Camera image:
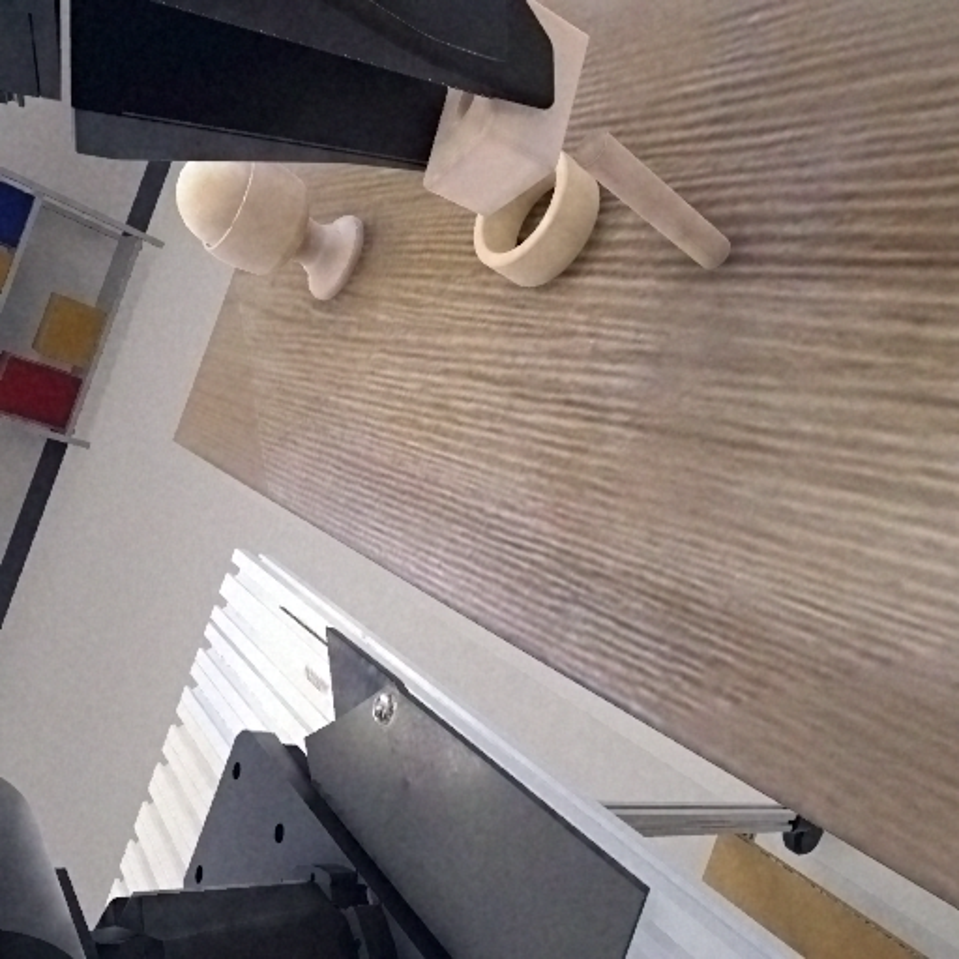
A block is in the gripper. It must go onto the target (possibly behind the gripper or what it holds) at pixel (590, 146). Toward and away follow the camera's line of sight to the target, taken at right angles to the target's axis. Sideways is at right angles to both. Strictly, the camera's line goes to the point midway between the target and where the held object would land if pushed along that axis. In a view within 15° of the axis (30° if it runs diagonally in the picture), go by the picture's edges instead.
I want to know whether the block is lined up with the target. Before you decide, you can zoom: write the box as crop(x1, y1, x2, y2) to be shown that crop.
crop(380, 0, 640, 260)
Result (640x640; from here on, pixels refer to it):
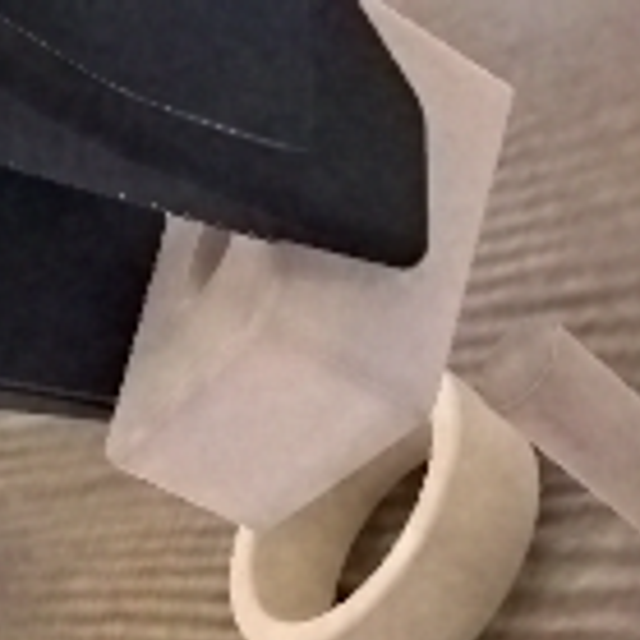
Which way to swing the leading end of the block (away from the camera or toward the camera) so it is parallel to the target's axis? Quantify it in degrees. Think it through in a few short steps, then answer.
If it were straight, the block would be seen about 60° from end-on
It's seen about 71° from end-on
Its tail end leans 71 - 60 = 11° away from the camera, so its leading end points toward the camera
Answer: away, 11 degrees
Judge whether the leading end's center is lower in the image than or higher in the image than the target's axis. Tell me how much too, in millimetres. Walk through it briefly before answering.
Leading end at (377, 330), target at (516, 359)
Gap along the axis ≈ 13.4 mm
Pushed straight on, it lands at (482, 414)
Its miss has a component of 64.0 px down in the image
Scale that way ≈ 12.43 px/mm
Offset = 64.0 / 12.43 = 5.1 mm
Answer: lower, 5.1 mm
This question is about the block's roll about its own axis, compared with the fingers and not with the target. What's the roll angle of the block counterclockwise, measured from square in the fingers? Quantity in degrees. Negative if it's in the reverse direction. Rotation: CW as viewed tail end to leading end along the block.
-1
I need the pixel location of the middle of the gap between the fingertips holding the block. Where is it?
(307, 285)
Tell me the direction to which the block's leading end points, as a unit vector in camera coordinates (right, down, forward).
[0.86, 0.28, 0.42]
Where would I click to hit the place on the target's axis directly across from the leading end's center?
(411, 271)
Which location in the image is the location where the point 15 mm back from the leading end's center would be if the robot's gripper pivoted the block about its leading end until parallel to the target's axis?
(244, 224)
